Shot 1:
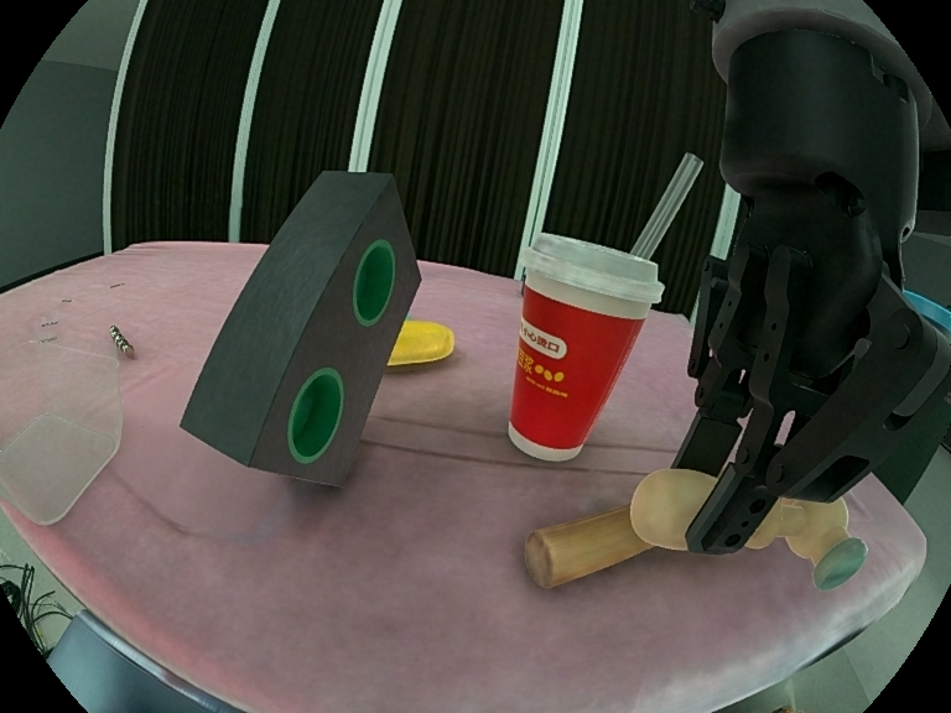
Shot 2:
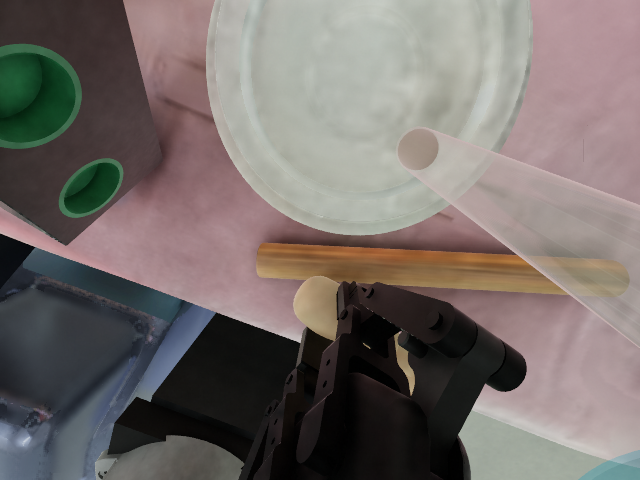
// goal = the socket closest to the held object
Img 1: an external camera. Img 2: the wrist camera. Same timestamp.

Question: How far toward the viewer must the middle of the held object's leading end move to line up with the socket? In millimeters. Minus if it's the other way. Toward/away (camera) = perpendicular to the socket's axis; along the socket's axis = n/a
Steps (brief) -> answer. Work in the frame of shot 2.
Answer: Shot 2: leading end at (299, 289), socket at (94, 188)
Shot 1: leading end at (636, 502), socket at (318, 416)
Let g be the gap along the axis, d the offset away from shot 2's camera, and s the offset downward in shot 2
s ≈ -14.0 mm
In shot 2 it looks 111.6 mm out along the axis: 0.86 g + 0.51 d + 0.02 s = 111.6
In shot 1 it looks -0.4 mm across the axis (down is positive): 0.98 d + 0.17 s = -0.4
Solving: g = 128.9 mm, d = 2.0 mm
So: 2.0
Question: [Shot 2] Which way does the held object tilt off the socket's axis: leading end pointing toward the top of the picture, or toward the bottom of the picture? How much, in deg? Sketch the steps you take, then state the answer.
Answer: Leading end at (299, 289)
50 mm back along its center line: (363, 330)
If it were straight, that would be at (363, 330)
The difference has a component of 0.4 px toward the bottom of the picture
At about 1.57 px/mm, that's 0.4 / 1.57 = 0.3 mm
Its tail end leans asin(0.3 / 50) = 0° that way
So: 0°
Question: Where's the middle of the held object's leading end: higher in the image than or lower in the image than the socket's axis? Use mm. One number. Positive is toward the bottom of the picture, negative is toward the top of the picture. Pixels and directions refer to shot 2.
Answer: -14.0
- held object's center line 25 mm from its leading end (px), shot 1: (688, 510)
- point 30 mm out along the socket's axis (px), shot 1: (386, 440)
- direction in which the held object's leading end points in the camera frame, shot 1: [-0.96, -0.23, 0.15]
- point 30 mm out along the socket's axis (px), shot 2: (142, 218)
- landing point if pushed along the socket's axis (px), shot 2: (113, 170)
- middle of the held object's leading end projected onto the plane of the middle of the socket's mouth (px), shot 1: (333, 421)
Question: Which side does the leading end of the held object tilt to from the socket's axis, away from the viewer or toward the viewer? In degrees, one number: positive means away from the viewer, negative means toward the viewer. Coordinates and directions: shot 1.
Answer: 0
